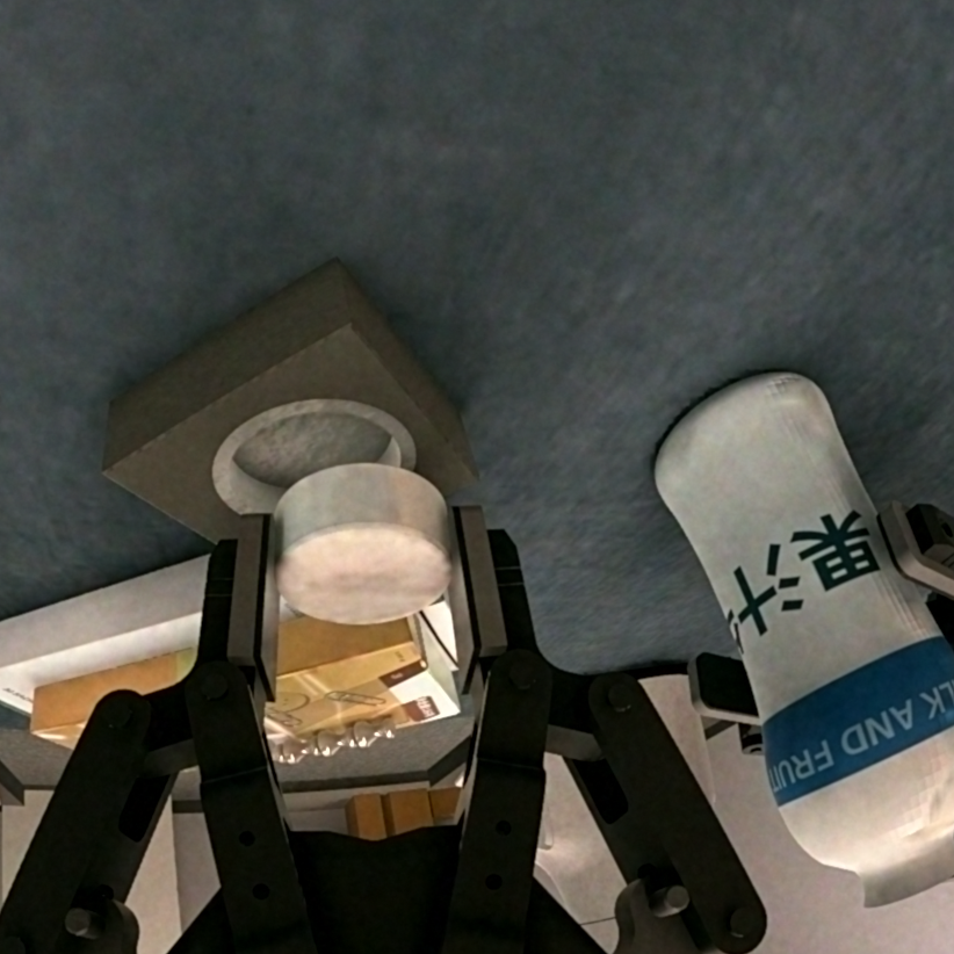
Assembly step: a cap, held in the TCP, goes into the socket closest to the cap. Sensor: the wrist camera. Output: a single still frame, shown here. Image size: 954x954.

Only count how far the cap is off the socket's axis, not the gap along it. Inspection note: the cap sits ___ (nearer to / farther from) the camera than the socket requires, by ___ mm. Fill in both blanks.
Farther from, 4.9 mm
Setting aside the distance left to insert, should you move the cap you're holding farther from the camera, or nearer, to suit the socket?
Nearer
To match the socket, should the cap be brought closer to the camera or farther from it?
Closer
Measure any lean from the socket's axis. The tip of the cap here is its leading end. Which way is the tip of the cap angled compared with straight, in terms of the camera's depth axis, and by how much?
Away from the camera, 4°
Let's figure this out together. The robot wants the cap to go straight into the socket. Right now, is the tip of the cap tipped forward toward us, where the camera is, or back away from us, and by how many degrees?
Back away from us, 4 degrees.
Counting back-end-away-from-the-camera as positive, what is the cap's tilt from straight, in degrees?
-4 degrees
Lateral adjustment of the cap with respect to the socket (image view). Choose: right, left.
Left
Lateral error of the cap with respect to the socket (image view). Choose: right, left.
Right
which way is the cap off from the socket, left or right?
right
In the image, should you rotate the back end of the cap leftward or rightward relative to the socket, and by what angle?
Rightward, 6°
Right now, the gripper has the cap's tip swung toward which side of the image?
Right
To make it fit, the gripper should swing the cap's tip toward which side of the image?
Left
